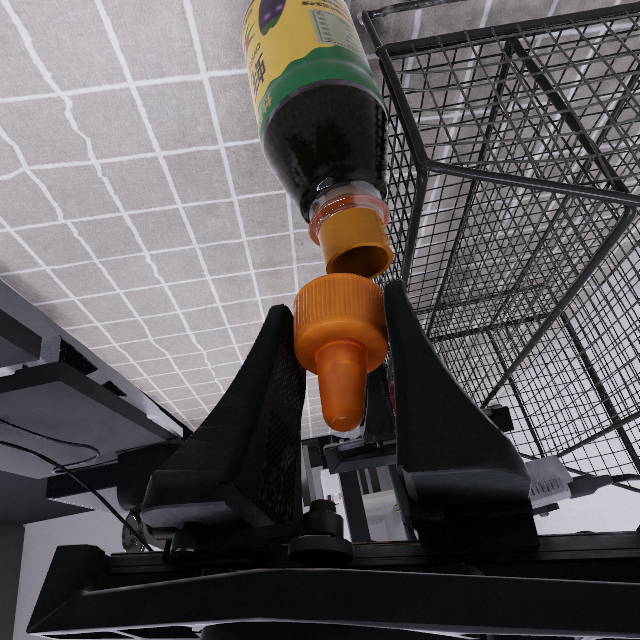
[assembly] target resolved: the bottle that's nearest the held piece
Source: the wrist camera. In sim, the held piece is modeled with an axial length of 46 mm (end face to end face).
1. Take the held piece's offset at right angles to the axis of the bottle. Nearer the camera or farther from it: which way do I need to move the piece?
Farther from it.

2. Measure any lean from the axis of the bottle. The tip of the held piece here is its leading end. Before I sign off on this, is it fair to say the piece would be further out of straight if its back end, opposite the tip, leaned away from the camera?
No

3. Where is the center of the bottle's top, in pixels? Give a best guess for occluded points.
(359, 264)

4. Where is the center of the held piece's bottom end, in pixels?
(339, 307)

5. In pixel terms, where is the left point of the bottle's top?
(326, 272)

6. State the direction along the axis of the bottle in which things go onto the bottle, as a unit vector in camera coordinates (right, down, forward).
[-0.18, -0.87, 0.47]

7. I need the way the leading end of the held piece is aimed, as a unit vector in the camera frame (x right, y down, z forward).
[0.00, -0.73, 0.69]

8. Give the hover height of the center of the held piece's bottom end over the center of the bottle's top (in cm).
1.7 cm

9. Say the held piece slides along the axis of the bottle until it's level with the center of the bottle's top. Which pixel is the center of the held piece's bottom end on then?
(330, 265)

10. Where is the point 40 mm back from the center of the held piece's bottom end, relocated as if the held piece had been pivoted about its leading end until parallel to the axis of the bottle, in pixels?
(366, 421)

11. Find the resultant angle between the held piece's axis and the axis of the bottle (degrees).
18.2 degrees
